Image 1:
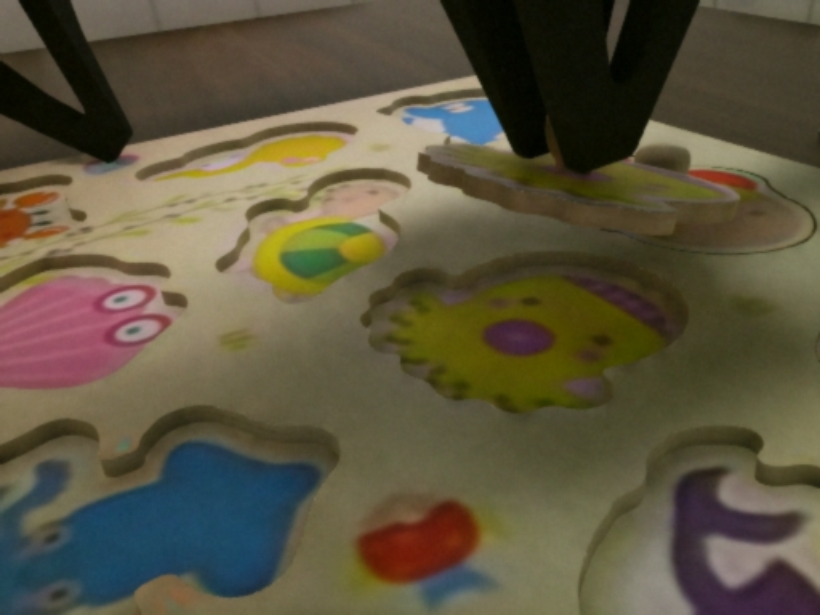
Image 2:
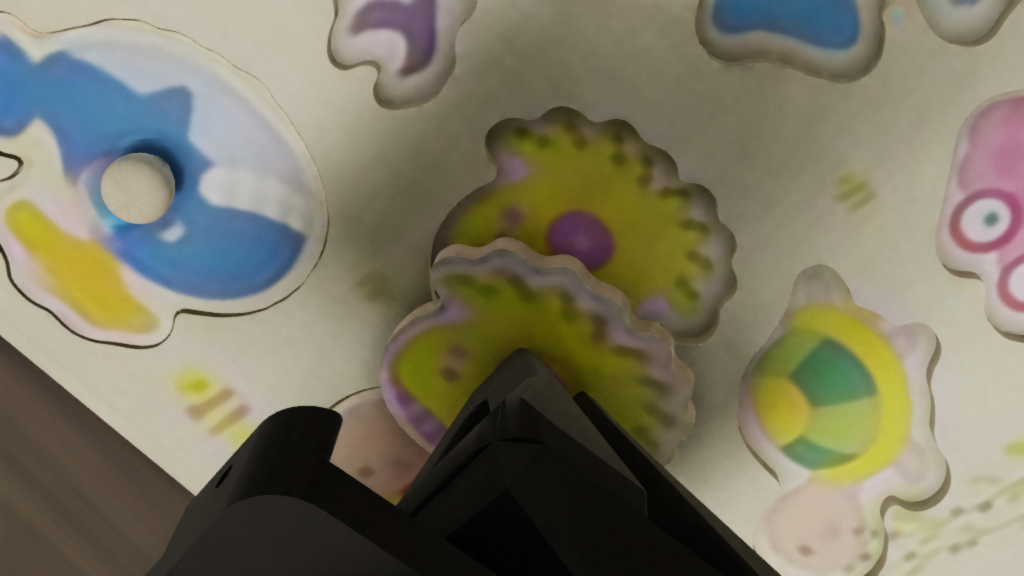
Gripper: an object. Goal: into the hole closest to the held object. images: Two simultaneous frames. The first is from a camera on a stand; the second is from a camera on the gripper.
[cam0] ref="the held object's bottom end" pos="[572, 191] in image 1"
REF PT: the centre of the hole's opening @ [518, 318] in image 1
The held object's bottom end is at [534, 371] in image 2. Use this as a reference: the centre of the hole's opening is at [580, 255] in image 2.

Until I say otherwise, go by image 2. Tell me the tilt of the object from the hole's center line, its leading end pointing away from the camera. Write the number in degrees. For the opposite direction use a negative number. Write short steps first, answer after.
Leading end at [534, 371]
10 mm back along its center line: [523, 408]
If it were straight, that would be at [532, 400]
The difference has a component of 9.7 px away from the camera
At about 4.76 px/mm, that's 9.7 / 4.76 = 2.0 mm
Its rear end leans asin(2.0 / 10) = 12° that way, so its leading end points toward the camera
So: -12
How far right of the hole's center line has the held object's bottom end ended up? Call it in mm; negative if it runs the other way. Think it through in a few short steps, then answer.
Leading end at [534, 371], hole at [580, 255]
Gap along the axis ≈ 19.2 mm
Pushed straight in, it lands at [538, 322]
Its miss has a component of 39.9 px left
Scale that way ≈ 5.06 px/mm
Offset = 39.9 / 5.06 = 7.9 mm
So: -7.9
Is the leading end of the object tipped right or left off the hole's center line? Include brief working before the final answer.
Leading end at [534, 371]
10 mm back along its center line: [523, 408]
If it were straight, that would be at [532, 400]
The difference has a component of 8.4 px left
At about 5.61 px/mm, that's 8.4 / 5.61 = 1.5 mm
Its rear end leans asin(1.5 / 10) = 9° that way, so its leading end points right
So: Right
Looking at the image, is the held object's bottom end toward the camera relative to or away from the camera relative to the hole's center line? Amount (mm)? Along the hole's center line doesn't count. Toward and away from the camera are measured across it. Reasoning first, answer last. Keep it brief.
Image 2: leading end at [534, 371], hole at [580, 255]
Image 1: leading end at [572, 191], hole at [518, 318]
Let g be the gap along the axis, d the offset away from image 2's camera, and s the offset to the right in image 2
s ≈ -7.9 mm
In image 2 it looks 21.5 mm out along the axis: 0.42 g + 0.91 d + 0.04 s = 21.5
In image 1 it looks 23.3 mm out along the axis: 0.87 g + 0.48 d + 0.09 s = 23.3
Solving: g = 19.3 mm, d = 15.1 mm
So: Away, 15.1 mm
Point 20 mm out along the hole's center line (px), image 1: [515, 217]
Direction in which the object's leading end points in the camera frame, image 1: [-0.12, 0.94, 0.33]
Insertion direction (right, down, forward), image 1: [0.09, 0.88, 0.47]
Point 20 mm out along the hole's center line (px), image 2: [580, 302]
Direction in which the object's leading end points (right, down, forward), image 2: [0.21, -0.61, 0.77]
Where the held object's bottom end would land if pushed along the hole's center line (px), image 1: [571, 283]
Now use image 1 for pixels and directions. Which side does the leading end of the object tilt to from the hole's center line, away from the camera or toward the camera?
Toward
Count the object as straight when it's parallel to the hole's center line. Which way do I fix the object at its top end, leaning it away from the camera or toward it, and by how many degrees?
Toward the camera, 10°
